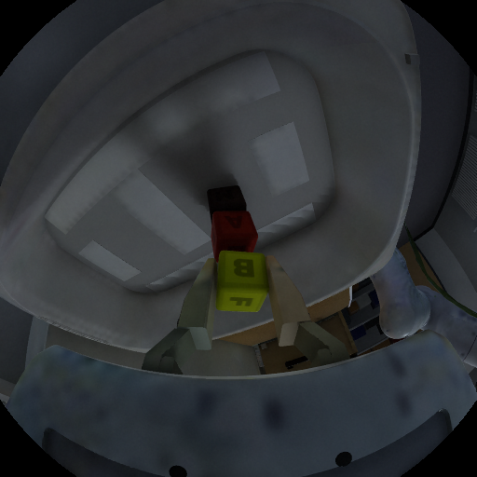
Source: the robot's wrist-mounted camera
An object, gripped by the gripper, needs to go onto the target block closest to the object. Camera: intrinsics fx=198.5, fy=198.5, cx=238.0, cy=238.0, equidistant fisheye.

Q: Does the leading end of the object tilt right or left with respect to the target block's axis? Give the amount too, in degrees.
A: Right, 10°
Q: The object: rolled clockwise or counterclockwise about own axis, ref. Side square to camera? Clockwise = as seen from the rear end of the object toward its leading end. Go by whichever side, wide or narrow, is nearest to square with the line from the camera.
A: Clockwise
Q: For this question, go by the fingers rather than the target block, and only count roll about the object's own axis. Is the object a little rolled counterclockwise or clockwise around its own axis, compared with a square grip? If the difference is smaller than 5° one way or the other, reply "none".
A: Clockwise
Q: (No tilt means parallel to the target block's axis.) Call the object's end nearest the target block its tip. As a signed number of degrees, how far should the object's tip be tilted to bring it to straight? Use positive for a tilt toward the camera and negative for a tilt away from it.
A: +7°
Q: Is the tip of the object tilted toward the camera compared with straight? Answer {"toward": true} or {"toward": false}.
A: {"toward": false}
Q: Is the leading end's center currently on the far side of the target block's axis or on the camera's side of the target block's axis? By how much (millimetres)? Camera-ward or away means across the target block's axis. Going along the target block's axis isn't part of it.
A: Camera's side, 0.1 mm
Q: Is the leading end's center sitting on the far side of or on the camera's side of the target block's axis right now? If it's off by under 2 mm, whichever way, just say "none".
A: none
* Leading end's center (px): (239, 264)
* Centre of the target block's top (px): (236, 251)
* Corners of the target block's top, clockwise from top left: (219, 238), (258, 237), (250, 261), (216, 263)
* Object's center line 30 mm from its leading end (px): (240, 297)
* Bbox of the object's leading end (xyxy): [217, 248, 264, 277]
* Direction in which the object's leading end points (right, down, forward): [-0.02, -0.68, 0.73]
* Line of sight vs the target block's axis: 53°
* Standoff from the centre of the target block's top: 13.9 mm
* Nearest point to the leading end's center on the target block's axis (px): (239, 264)
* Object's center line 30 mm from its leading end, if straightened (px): (248, 298)
